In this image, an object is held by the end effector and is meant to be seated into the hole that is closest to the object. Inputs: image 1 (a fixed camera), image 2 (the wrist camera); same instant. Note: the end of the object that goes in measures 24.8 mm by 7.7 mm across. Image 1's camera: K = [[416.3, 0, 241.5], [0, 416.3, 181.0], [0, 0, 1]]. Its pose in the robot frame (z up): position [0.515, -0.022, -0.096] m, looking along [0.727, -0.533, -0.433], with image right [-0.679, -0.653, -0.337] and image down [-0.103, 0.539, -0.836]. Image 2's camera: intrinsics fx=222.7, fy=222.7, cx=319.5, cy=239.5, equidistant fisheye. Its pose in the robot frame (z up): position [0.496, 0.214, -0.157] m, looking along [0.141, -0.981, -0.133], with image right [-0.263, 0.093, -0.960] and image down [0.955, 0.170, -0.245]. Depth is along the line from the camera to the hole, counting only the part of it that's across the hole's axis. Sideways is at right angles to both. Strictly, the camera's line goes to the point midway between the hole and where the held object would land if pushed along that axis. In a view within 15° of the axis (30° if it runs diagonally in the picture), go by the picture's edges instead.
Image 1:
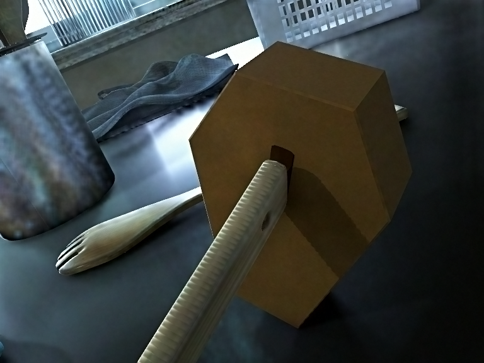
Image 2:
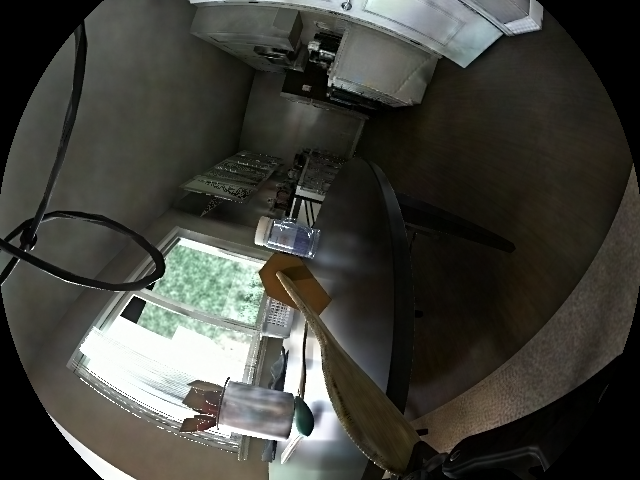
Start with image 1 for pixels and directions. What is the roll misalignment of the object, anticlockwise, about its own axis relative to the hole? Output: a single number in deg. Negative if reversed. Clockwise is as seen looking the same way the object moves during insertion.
0.5
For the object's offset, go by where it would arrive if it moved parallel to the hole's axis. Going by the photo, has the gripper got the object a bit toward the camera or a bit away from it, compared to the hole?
A bit toward the camera, 2 mm.
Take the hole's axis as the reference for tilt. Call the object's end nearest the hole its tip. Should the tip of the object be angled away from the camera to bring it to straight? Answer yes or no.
yes
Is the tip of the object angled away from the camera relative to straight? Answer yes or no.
no
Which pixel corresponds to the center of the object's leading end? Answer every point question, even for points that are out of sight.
(279, 179)
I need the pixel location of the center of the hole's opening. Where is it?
(279, 177)
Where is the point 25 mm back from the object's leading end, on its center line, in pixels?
(242, 236)
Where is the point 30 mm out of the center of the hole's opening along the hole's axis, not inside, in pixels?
(234, 231)
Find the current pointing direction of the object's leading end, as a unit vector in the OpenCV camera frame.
[0.50, -0.72, 0.48]
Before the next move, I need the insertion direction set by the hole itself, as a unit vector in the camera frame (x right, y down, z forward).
[0.51, -0.55, 0.67]
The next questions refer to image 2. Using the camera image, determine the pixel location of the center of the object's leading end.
(282, 276)
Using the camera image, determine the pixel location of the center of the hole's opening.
(283, 277)
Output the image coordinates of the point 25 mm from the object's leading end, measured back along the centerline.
(285, 281)
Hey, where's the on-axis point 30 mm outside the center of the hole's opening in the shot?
(282, 280)
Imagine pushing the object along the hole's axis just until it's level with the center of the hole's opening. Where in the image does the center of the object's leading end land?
(282, 275)
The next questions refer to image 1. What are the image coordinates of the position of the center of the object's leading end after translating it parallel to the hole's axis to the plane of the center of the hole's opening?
(282, 175)
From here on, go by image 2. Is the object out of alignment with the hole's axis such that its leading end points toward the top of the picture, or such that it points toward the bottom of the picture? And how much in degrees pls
9.2° up
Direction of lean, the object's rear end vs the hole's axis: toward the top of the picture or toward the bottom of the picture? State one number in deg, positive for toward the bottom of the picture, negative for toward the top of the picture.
9.2
